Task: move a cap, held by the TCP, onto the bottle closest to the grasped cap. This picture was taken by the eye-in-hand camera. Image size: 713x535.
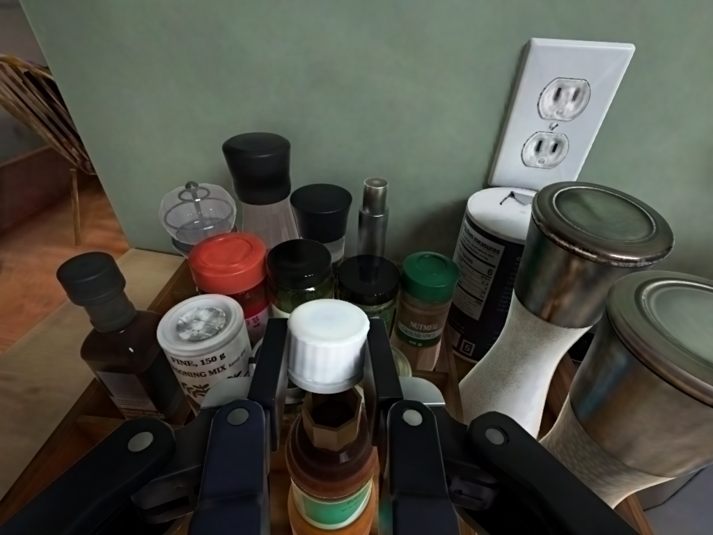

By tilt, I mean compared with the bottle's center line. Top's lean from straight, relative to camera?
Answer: 13° away from the camera.

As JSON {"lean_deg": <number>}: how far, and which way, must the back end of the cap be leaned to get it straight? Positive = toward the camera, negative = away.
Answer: {"lean_deg": 13}

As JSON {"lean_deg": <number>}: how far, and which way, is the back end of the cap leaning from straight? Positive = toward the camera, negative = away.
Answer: {"lean_deg": -13}

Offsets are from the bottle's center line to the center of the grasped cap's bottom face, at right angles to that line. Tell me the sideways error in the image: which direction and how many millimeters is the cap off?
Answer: Left, 2 mm

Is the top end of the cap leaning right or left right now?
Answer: Right
